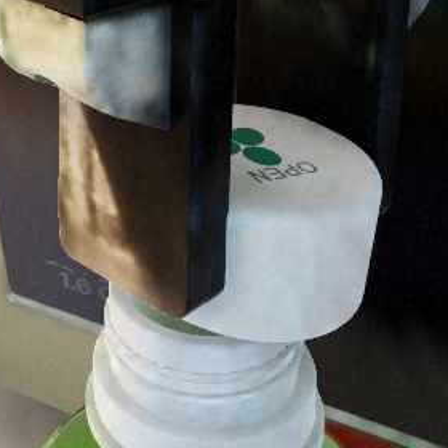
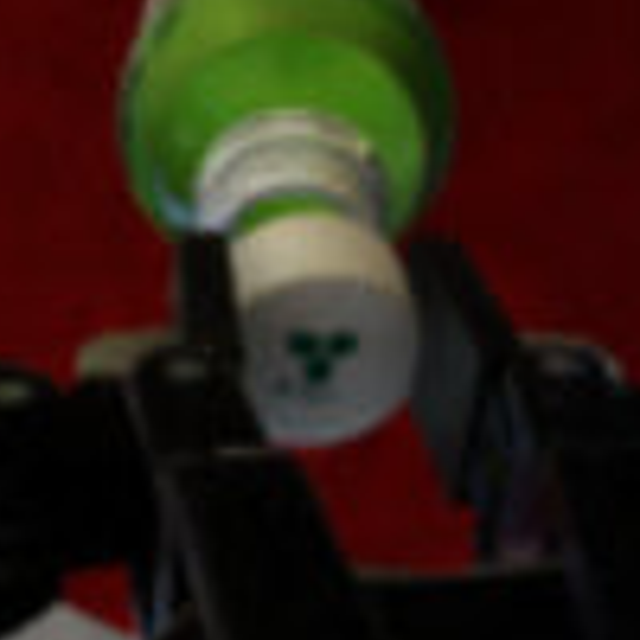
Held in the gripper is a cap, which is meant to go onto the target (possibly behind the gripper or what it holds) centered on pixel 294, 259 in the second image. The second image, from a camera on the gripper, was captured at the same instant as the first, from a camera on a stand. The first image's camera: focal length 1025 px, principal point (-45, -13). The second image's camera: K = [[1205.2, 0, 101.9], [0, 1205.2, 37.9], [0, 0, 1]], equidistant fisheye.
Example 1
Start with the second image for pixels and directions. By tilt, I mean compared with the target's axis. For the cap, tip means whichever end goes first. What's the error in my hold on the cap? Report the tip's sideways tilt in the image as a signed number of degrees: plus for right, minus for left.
-5.3°

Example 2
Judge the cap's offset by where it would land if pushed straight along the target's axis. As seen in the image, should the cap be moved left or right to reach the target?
Left

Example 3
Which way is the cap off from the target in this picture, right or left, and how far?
Right, 1.2 mm

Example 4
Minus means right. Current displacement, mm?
-1.2 mm

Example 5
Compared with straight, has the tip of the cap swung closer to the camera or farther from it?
closer

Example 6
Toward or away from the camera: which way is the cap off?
Away from the camera
